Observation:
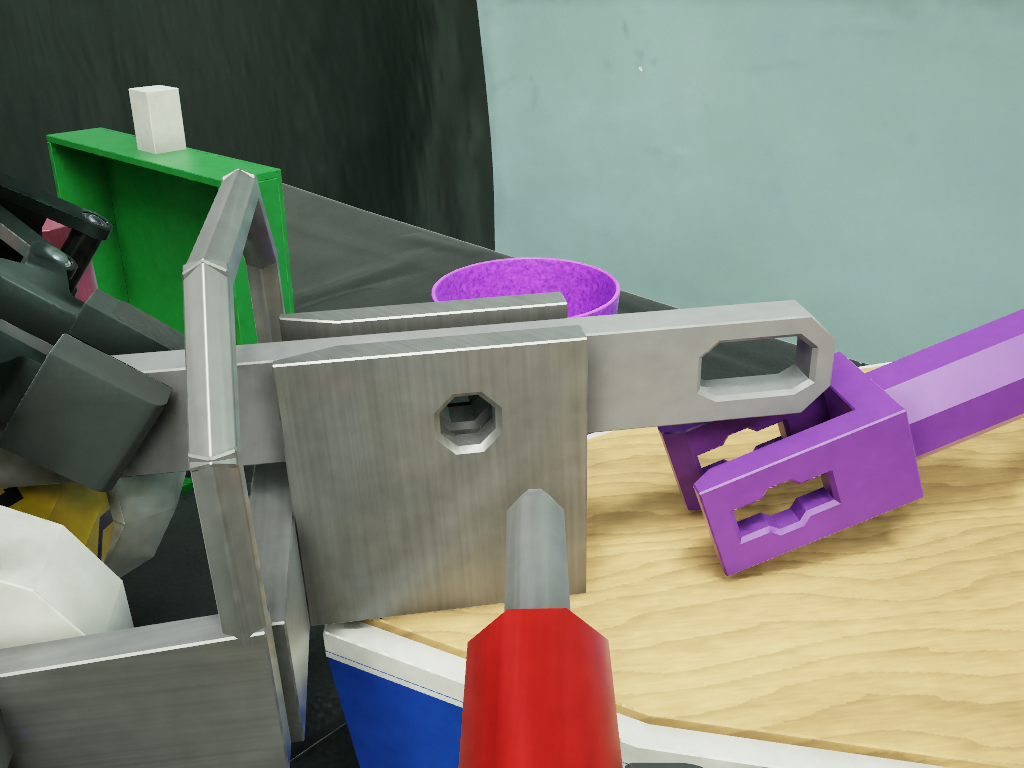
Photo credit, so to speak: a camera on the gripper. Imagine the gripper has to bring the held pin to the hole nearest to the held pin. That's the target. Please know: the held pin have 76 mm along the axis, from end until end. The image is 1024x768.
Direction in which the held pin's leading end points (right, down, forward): [0.01, -0.45, 0.89]

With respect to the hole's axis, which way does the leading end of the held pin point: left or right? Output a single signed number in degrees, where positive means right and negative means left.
9.1

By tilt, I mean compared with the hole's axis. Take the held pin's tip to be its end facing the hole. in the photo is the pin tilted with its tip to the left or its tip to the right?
right
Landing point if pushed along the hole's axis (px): (512, 426)

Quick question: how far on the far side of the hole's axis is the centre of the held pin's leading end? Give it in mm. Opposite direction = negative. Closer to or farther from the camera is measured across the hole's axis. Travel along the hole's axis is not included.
2.8

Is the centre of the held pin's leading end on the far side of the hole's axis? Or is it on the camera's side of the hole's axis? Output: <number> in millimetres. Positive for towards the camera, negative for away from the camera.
-2.8
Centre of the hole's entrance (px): (468, 423)
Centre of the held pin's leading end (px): (535, 500)
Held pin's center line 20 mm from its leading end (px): (536, 587)
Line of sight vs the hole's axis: 28.7°
